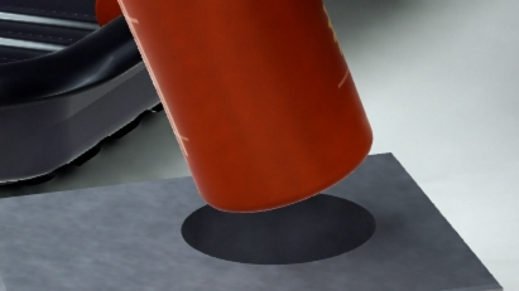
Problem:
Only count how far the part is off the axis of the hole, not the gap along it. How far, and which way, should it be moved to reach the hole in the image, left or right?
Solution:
2.2 mm left
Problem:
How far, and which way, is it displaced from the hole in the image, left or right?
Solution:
2.2 mm right
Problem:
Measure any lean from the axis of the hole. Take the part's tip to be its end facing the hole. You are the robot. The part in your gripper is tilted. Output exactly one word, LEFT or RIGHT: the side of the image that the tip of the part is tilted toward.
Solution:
RIGHT
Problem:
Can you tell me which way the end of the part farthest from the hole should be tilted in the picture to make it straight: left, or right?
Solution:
Right
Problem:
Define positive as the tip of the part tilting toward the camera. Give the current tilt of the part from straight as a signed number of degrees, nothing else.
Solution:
-3
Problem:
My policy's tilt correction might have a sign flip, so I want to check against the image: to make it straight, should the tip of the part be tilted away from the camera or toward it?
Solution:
The tip should be tilted toward the camera.
